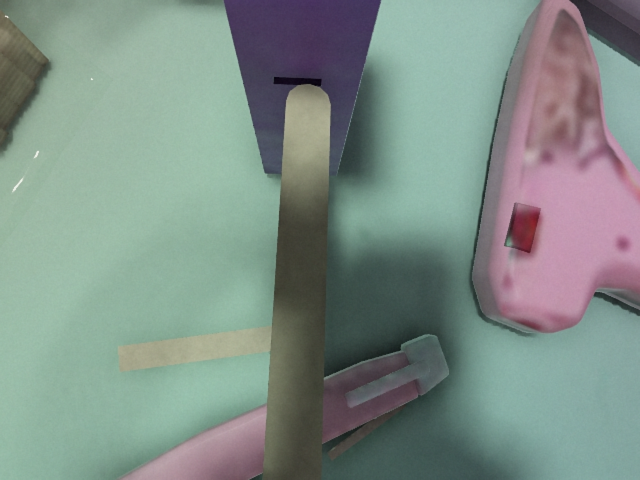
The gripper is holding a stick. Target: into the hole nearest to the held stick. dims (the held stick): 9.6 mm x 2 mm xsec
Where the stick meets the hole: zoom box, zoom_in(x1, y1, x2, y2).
zoom_in(200, 10, 460, 270)
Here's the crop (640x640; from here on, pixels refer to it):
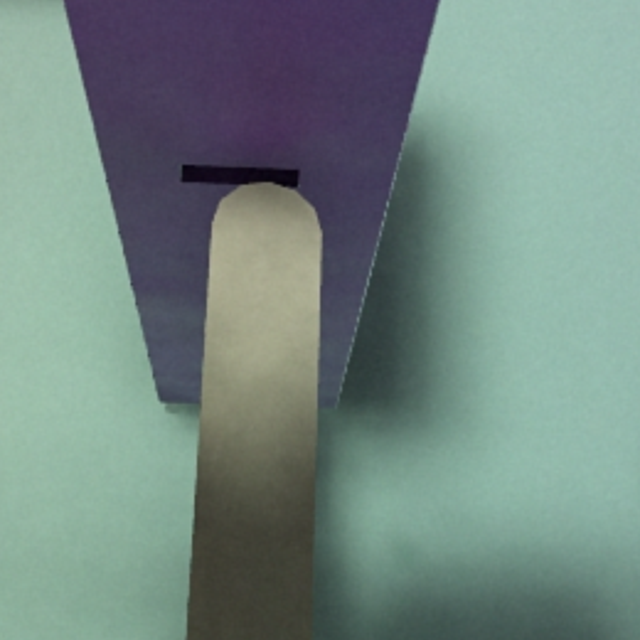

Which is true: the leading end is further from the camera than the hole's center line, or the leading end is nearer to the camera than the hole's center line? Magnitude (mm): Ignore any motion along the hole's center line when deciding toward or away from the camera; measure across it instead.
2.0 mm nearer

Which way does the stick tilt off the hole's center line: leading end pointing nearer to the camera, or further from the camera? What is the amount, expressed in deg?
10 degrees further

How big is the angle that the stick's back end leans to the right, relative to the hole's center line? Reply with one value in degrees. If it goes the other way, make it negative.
-1

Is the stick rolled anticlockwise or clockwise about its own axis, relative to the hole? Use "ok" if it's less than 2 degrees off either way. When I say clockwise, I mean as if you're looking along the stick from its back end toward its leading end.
clockwise

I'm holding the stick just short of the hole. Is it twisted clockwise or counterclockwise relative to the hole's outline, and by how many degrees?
Clockwise, 5 degrees.

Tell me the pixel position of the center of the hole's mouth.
(239, 175)

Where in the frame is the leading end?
(268, 189)

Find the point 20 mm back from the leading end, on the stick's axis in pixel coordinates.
(259, 387)

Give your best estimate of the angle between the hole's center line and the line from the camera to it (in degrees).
62

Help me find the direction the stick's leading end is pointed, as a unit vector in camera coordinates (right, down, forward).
[0.03, -0.94, 0.34]

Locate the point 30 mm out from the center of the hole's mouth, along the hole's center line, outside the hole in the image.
(229, 496)

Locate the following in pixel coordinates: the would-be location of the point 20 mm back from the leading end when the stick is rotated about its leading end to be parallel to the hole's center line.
(262, 404)

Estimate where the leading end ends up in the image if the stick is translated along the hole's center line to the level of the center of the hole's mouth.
(268, 166)
